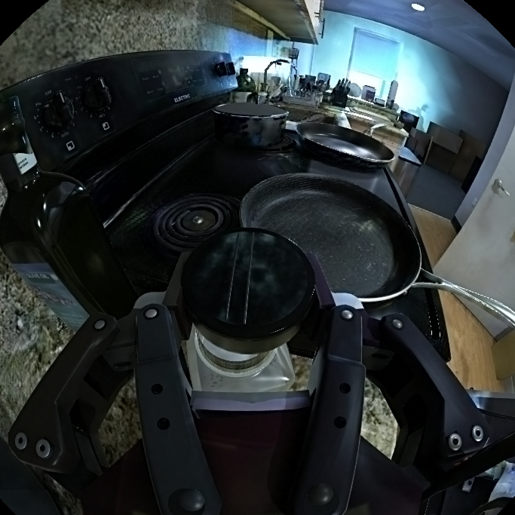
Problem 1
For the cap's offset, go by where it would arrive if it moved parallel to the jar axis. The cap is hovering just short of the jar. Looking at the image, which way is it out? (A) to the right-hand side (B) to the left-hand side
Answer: A

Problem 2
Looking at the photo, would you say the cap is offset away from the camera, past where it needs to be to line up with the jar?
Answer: No
